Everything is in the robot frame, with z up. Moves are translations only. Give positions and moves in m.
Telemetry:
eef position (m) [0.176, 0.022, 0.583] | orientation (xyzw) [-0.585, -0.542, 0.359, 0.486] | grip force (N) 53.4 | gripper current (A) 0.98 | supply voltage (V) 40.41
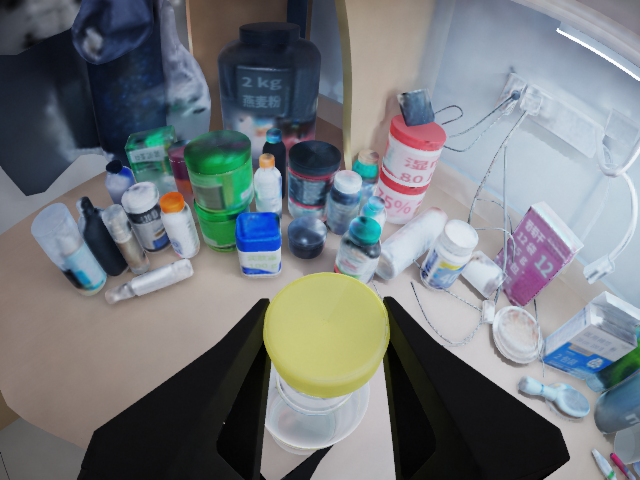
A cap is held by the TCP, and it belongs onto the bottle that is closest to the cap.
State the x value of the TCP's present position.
0.176 m
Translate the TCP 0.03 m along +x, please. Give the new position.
[0.206, 0.022, 0.583]
